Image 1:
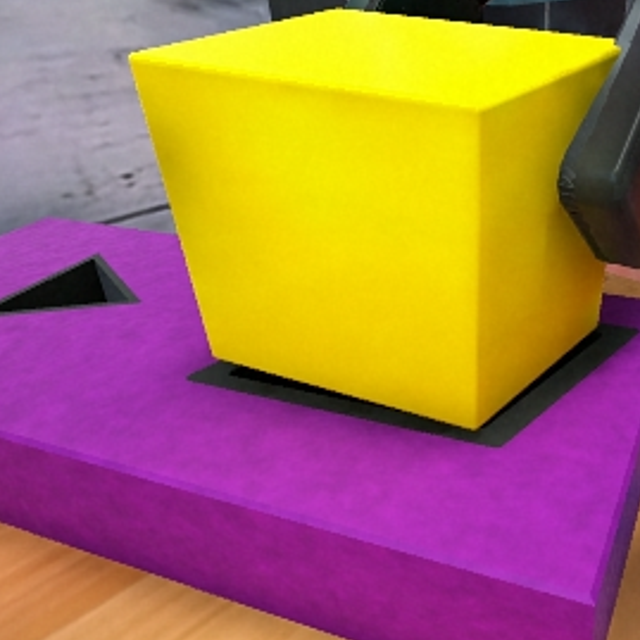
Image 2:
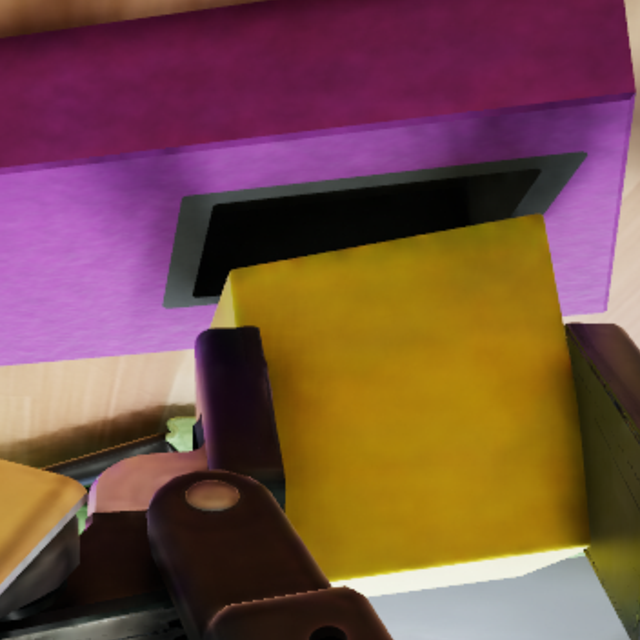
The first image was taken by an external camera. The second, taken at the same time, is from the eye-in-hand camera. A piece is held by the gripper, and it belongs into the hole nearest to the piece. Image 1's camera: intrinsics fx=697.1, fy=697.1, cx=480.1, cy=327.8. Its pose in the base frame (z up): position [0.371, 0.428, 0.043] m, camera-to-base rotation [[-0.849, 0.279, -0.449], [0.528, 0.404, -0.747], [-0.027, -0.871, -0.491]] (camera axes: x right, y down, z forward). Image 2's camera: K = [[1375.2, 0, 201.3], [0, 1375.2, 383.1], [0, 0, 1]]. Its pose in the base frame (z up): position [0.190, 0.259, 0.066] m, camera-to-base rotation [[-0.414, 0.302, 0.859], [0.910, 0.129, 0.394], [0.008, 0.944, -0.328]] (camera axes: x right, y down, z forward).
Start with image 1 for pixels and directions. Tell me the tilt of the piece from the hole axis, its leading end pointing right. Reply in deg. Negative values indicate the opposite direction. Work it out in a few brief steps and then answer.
Leading end at (412, 341)
30 mm back along its center line: (401, 139)
If it were straight, that would be at (393, 129)
The difference has a component of 7.2 px right
At about 8.39 px/mm, that's 7.2 / 8.39 = 0.9 mm
Its back end leans asin(0.9 / 30) = 2° that way, so its leading end points left
Answer: -2

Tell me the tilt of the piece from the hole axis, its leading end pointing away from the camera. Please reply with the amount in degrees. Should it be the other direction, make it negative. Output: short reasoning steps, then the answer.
If it were straight, the piece would be seen about 60° from end-on
It's seen about 52° from end-on
Its back end leans 60 - 52 = 8° closer to the camera, so its leading end points farther from the camera
Answer: 8

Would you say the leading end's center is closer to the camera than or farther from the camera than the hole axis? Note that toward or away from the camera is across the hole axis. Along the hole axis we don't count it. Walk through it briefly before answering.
Image 1: leading end at (412, 341), hole at (421, 353)
Image 2: leading end at (358, 279), hole at (350, 239)
Let g be the gap along the axis, d the offset away from image 1's camera, and s the offset to the right in image 1
s ≈ -1.3 mm
In image 1 it looks 1.8 mm out along the axis: 0.86 g + 0.52 d = 1.8
In image 2 it looks 5.4 mm out along the axis: 0.91 g - 0.35 d - 0.23 s = 5.4
Solving: g = 4.2 mm, d = -3.6 mm
Answer: Closer

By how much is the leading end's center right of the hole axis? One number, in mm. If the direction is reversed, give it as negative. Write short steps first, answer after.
Leading end at (412, 341), hole at (421, 353)
Gap along the axis ≈ 4.2 mm
Pushed straight in, it lands at (414, 366)
Its miss has a component of 8.5 px left
Scale that way ≈ 6.77 px/mm
Offset = 8.5 / 6.77 = 1.3 mm
Answer: -1.3
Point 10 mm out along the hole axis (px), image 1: (417, 293)
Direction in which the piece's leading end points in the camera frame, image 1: [-0.02, 0.80, 0.60]
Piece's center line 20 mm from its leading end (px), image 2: (380, 425)
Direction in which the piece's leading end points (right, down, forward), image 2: [-0.11, -0.96, 0.25]
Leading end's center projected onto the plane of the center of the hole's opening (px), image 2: (357, 250)

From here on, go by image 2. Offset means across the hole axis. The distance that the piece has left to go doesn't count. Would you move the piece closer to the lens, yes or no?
Yes

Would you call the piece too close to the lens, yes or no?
No

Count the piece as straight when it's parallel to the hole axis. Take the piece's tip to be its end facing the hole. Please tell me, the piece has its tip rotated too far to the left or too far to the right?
Too far to the left.

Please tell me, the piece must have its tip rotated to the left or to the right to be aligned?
To the right.
